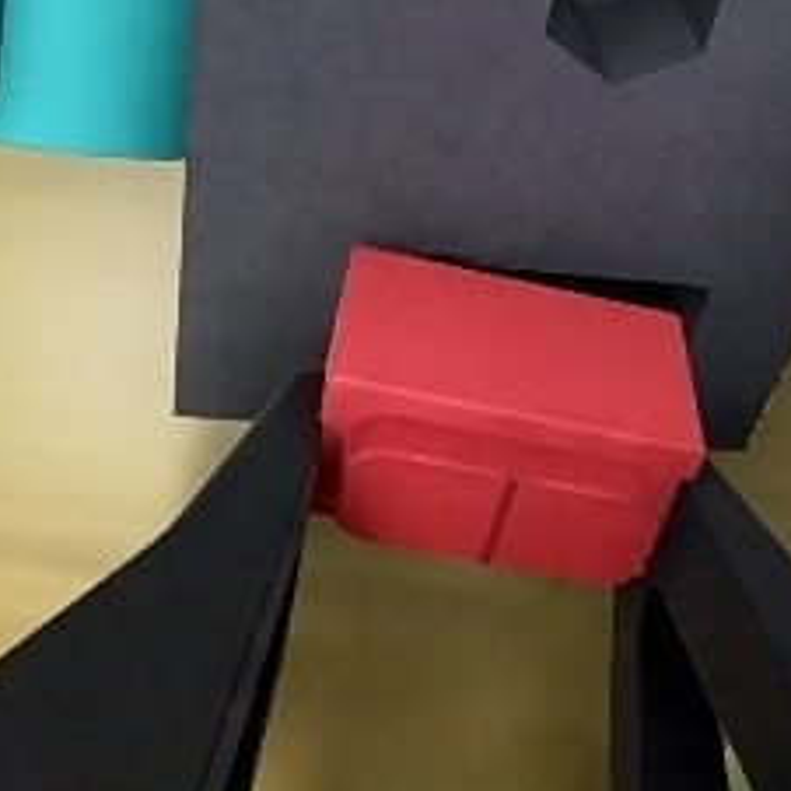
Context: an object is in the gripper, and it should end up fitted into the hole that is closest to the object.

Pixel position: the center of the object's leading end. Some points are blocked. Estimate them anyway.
(499, 344)
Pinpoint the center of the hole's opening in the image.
(538, 334)
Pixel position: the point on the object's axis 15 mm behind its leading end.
(498, 449)
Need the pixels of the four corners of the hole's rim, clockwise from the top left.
(393, 258), (712, 286), (666, 401), (370, 381)
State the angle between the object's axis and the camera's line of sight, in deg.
37
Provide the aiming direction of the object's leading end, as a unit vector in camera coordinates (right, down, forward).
[0.01, -0.58, 0.82]
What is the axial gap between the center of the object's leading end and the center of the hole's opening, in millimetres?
5.8
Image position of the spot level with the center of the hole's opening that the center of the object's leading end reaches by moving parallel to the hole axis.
(493, 305)
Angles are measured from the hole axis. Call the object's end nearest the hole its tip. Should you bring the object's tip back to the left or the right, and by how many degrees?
The left, 6°
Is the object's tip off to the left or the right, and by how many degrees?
The right, 6°
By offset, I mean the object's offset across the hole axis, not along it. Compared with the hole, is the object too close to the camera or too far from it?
Too close
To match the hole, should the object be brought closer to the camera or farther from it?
Farther
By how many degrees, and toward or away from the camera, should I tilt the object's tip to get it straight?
7 degrees, toward the camera.
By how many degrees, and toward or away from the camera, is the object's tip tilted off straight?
7 degrees, away from the camera.
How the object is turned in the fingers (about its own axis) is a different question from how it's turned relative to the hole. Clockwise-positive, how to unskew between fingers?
-3°
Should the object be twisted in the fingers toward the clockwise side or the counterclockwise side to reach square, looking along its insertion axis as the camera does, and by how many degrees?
the counterclockwise side, 3 degrees
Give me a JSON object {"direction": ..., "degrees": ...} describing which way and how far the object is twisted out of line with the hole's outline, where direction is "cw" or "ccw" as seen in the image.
{"direction": "cw", "degrees": 3}
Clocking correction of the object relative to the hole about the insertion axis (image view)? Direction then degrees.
CCW 3 deg
